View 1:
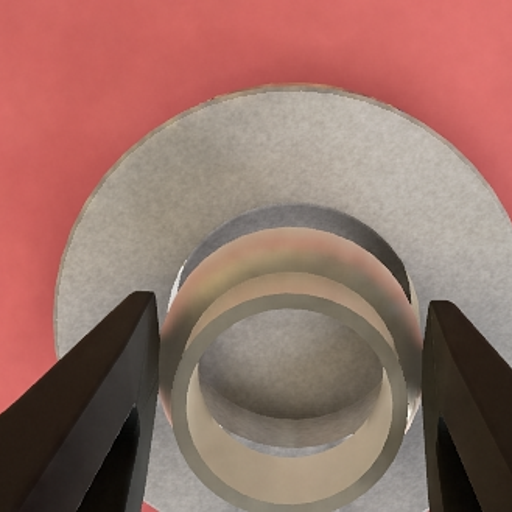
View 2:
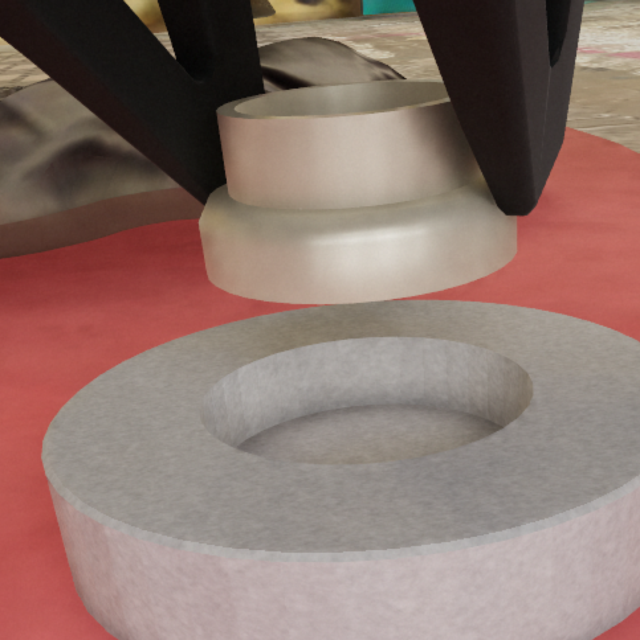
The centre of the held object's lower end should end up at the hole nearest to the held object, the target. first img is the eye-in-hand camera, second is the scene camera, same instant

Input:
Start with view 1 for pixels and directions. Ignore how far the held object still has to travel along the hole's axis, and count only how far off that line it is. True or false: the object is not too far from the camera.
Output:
True
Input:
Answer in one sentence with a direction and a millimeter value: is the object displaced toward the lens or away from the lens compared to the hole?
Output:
It is displaced 2.2 mm toward the lens.
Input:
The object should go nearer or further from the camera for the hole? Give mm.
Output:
Further, 2.2 mm.
